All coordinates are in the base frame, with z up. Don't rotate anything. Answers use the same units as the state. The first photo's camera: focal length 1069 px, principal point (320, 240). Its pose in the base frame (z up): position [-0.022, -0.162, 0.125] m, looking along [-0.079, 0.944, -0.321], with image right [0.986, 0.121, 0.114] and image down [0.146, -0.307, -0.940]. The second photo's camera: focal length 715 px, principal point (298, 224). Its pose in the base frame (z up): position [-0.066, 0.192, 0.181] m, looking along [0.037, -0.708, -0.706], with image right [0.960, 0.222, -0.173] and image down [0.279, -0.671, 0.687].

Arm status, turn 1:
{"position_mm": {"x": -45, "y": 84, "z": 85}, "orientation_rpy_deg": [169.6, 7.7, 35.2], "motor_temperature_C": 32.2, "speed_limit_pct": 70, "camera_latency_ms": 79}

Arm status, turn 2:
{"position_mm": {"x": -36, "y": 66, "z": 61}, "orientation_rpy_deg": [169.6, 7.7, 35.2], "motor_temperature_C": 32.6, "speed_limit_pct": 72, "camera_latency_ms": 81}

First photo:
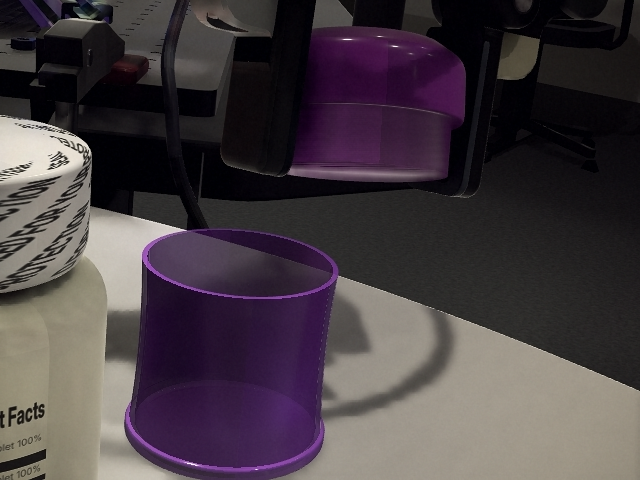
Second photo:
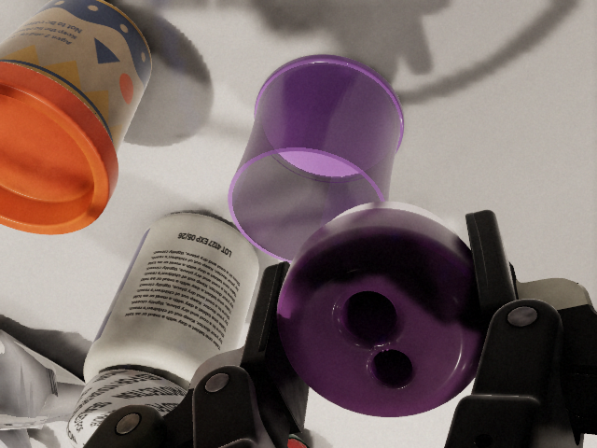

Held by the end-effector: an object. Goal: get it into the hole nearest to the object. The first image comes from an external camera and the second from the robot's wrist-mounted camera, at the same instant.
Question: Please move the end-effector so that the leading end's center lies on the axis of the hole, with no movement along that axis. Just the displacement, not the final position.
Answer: {"x": -22, "y": -7, "z": 0}

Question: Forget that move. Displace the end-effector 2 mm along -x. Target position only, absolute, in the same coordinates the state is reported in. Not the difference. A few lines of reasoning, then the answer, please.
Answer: Now at {"x": -36, "y": 66, "z": 61}
Move by {"x": -2, "y": 0, "z": 0}
x: -36 - 2 = -38
y: 66 + 0 = 66
z: 61 + 0 = 61
Final answer: {"x": -38, "y": 66, "z": 61}
